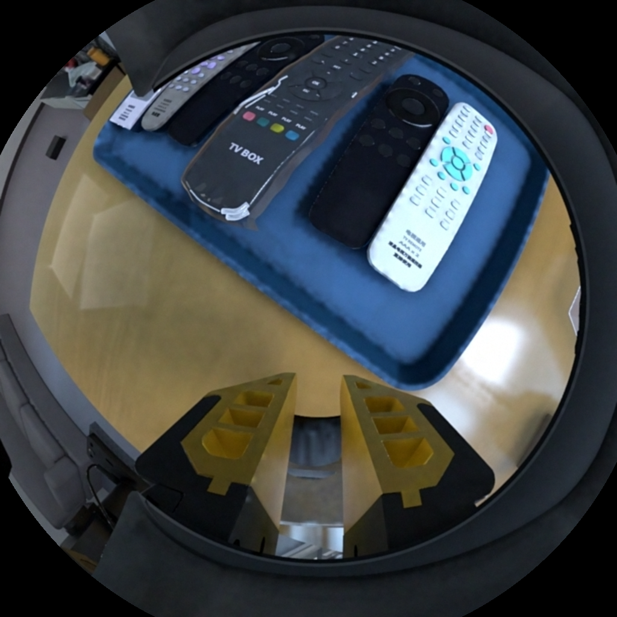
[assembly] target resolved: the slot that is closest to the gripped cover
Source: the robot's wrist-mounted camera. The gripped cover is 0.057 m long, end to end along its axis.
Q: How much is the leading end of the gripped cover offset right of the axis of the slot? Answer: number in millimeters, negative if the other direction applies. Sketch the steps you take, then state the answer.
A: Leading end at (308, 461), slot at (308, 474)
Gap along the axis ≈ 23.6 mm
Pushed straight in, it lands at (308, 471)
Its miss has a component of 0.4 px left
Scale that way ≈ 1.46 px/mm
Offset = 0.4 / 1.46 = 0.3 mm
=> -0.3
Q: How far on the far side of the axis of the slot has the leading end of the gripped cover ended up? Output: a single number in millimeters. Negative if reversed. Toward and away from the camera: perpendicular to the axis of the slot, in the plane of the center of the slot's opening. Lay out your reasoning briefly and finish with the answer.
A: Leading end at (308, 461), slot at (308, 474)
Gap along the axis ≈ 23.6 mm
Pushed straight in, it lands at (308, 471)
Its miss has a component of 2.7 px away from the camera
Scale that way ≈ 1.29 px/mm
Offset = 2.7 / 1.29 = 2.1 mm
=> 2.1
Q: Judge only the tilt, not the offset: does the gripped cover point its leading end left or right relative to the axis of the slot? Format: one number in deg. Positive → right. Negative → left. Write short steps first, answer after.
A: Leading end at (308, 461)
50 mm back along its center line: (311, 425)
If it were straight, that would be at (310, 426)
The difference has a component of 0.9 px right
At about 2.28 px/mm, that's 0.9 / 2.28 = 0.4 mm
Its back end leans asin(0.4 / 50) = 0° that way
=> 0
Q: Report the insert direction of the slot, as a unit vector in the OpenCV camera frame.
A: [-0.01, 0.83, 0.56]
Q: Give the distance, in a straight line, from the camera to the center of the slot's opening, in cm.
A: 17.7 cm
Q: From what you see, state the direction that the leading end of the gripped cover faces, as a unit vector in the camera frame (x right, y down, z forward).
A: [-0.02, 0.83, 0.55]
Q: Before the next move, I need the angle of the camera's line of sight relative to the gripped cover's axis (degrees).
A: 20 degrees
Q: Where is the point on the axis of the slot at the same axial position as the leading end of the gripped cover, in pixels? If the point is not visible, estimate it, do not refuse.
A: (309, 464)
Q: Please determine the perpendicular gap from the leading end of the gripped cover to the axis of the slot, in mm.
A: 2.1 mm
